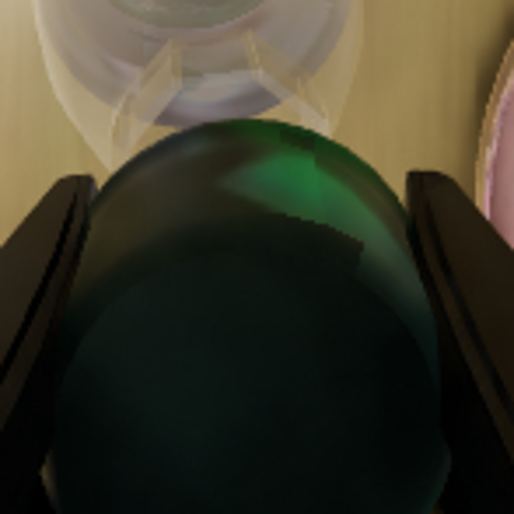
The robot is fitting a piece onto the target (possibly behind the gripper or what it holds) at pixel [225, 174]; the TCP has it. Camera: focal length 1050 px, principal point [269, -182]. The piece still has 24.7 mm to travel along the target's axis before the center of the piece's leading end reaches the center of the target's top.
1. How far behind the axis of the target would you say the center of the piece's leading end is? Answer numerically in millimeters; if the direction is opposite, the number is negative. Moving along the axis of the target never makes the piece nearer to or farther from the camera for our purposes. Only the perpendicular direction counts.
0.0
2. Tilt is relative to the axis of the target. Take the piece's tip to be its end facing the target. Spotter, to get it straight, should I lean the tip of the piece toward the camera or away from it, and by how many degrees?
Toward the camera, 2.3°
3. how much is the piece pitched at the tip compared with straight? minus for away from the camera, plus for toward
-2.3°
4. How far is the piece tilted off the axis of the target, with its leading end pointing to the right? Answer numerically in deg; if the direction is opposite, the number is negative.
3.5
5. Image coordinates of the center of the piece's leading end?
[244, 297]
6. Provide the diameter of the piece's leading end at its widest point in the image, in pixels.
367 px
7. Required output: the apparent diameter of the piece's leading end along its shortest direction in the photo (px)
350 px
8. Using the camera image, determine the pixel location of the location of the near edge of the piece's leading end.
[219, 119]
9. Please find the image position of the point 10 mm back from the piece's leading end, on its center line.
[246, 364]
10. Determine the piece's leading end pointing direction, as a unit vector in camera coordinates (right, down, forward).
[-0.04, -0.07, 1.00]
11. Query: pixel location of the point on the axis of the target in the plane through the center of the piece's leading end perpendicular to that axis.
[243, 298]
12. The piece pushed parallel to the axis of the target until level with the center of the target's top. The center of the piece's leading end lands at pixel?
[226, 174]
